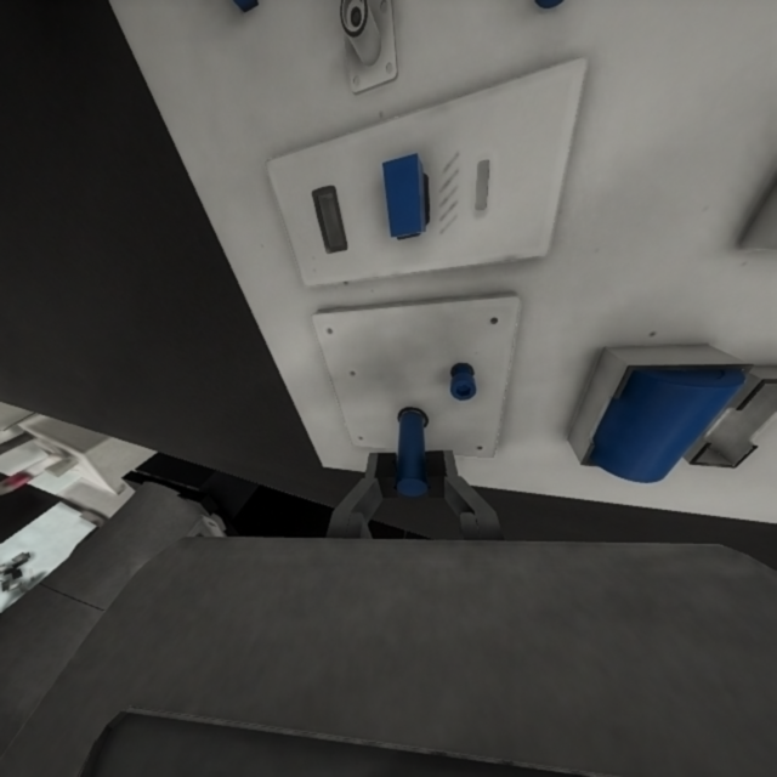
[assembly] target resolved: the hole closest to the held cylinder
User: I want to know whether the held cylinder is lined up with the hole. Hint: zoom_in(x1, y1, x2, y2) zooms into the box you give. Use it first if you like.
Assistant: zoom_in(340, 370, 470, 500)
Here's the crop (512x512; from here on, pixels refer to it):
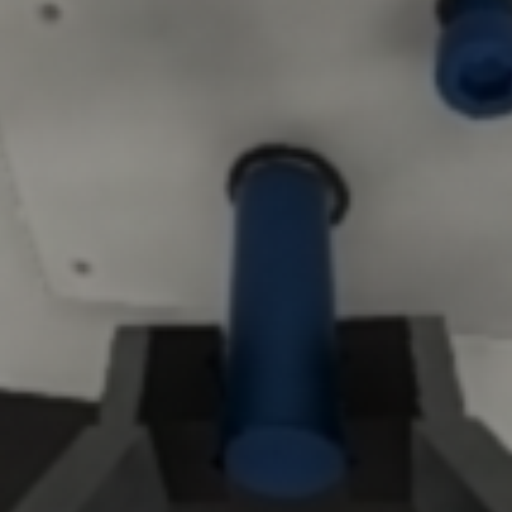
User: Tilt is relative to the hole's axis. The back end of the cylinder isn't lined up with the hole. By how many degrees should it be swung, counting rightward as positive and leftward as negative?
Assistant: -9°
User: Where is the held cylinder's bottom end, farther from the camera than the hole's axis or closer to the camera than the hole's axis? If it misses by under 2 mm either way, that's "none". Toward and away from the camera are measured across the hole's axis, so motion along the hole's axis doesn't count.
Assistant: closer
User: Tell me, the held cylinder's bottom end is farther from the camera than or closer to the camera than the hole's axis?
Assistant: closer
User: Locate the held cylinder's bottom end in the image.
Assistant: [281, 196]
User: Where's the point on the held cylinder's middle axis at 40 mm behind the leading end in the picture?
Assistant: [282, 393]
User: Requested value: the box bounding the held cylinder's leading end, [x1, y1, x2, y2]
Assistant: [235, 160, 328, 230]
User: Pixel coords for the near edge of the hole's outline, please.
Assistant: [296, 157]
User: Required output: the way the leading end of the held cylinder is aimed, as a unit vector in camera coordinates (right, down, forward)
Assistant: [0.08, -0.55, 0.83]
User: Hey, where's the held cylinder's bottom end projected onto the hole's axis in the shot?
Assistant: [283, 210]
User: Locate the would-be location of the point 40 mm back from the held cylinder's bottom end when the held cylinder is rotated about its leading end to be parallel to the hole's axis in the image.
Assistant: [236, 391]
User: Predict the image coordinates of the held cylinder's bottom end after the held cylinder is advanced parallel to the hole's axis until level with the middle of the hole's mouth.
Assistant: [285, 180]
